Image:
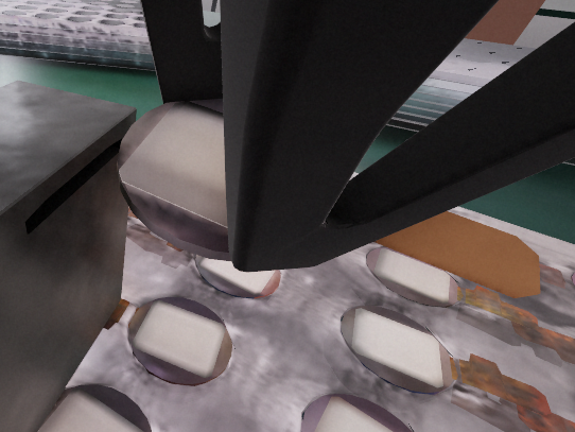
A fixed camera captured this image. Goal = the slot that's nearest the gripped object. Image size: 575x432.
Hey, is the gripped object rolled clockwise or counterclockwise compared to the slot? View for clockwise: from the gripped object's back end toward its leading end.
Counterclockwise
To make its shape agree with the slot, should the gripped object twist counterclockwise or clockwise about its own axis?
Clockwise
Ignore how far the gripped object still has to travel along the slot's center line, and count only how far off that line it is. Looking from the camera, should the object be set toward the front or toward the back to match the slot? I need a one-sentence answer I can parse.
It should be set toward the back.
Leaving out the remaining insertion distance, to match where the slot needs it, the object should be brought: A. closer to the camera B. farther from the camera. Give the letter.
B
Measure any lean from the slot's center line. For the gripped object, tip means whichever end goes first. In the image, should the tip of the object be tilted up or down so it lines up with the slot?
down
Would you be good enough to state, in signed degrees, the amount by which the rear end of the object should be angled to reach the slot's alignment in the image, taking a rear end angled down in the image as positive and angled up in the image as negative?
-3.7°
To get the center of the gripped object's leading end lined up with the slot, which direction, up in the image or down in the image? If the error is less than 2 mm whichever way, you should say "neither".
Down
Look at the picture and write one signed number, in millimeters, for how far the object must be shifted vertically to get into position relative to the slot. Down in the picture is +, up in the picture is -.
+11.6 mm
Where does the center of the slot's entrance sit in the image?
[82, 177]
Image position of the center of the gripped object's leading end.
[129, 131]
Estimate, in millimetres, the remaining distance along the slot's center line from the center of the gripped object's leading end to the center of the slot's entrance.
9.2 mm
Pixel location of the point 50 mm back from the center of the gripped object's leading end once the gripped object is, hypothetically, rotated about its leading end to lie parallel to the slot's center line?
[403, 201]
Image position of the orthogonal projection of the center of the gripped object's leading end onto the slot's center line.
[119, 188]
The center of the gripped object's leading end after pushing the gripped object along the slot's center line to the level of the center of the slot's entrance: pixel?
[90, 121]
